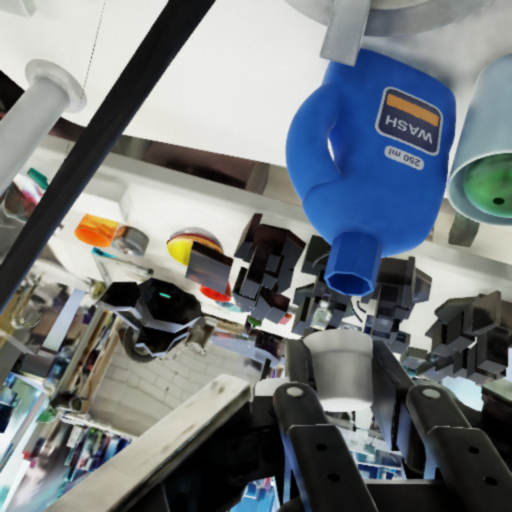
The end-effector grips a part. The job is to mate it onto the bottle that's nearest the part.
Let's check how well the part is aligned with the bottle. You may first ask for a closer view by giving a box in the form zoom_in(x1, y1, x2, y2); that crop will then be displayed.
zoom_in(230, 220, 460, 450)
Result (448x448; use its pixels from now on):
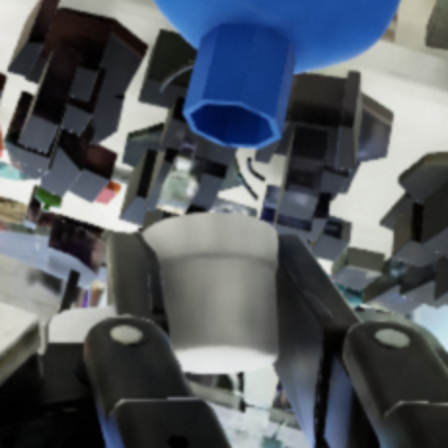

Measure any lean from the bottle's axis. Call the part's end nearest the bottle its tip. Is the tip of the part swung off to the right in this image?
No.

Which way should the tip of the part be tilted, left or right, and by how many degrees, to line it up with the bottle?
Right, 15.4 degrees

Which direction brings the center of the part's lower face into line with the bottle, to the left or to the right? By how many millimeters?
0.2 mm left
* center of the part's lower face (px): [207, 236]
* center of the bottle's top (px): [231, 125]
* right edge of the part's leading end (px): [276, 236]

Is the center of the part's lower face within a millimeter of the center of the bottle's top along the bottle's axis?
no
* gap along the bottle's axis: 24.5 mm
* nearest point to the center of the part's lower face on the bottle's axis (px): [207, 236]
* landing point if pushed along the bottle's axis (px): [232, 125]
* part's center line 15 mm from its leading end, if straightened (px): [191, 313]
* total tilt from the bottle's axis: 15.4°
